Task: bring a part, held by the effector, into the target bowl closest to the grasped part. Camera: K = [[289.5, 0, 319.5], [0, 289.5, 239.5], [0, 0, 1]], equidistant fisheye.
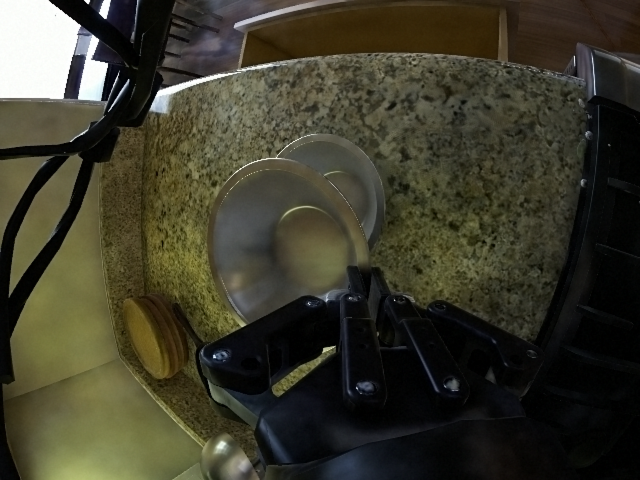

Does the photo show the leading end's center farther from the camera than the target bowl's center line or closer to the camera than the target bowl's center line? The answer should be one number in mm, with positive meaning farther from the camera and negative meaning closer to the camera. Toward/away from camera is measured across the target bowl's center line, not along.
-16
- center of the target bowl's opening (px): [315, 205]
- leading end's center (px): [309, 249]
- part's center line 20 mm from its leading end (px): [295, 255]
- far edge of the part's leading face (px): [274, 254]
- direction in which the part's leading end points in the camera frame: [0.50, -0.17, 0.85]
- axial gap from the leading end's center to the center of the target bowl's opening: 47 mm
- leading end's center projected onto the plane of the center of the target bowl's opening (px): [336, 241]
